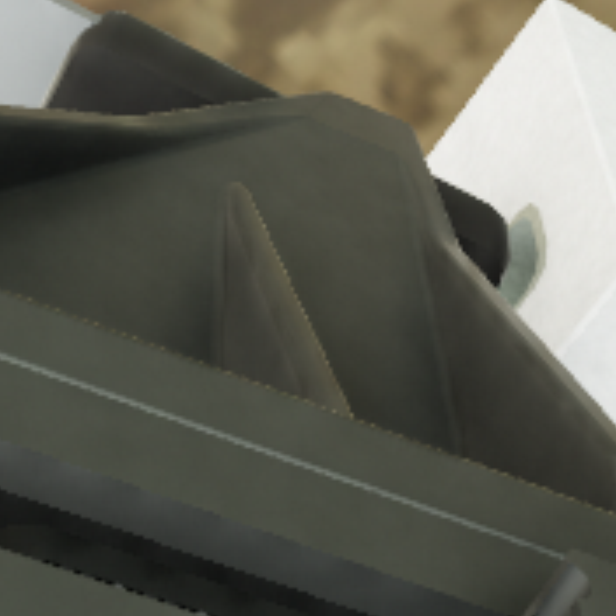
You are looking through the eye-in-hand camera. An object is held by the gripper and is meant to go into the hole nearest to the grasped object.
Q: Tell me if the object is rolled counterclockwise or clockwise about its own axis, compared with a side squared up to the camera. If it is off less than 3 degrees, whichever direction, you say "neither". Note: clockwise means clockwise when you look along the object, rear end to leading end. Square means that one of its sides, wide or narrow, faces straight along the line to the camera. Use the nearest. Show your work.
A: Across its leading end, its midline runs from (445, 359) to (519, 243)
Square to the camera, that would run from (449, 378) to (513, 228)
So it's rolled about 32° clockwise
Final answer: Clockwise

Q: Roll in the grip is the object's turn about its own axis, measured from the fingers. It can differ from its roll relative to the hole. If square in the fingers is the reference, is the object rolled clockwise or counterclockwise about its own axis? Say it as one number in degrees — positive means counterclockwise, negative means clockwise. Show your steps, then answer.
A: Across its leading end, its midline runs from (445, 359) to (519, 243)
Square in the fingers, that would run from (445, 358) to (519, 243)
So it's rolled about 1° counterclockwise
Final answer: 1

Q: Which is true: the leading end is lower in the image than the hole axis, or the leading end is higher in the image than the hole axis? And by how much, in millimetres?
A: Lower, 0.2 mm

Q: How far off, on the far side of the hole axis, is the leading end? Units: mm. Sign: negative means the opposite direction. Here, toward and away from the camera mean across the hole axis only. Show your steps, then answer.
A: Leading end at (481, 301), hole at (484, 301)
Gap along the axis ≈ 1.8 mm
Pushed straight in, it lands at (494, 308)
Its miss has a component of 12.1 px toward the camera
Scale that way ≈ 3.74 px/mm
Offset = 12.1 / 3.74 = 3.2 mm
Final answer: -3.2

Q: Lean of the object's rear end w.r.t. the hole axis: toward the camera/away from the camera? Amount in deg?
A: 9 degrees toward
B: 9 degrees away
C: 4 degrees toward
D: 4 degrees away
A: B

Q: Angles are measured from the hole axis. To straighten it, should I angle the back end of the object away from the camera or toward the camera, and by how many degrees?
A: Toward the camera, 9 degrees
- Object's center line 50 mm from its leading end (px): (102, 101)
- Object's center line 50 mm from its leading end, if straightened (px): (108, 97)
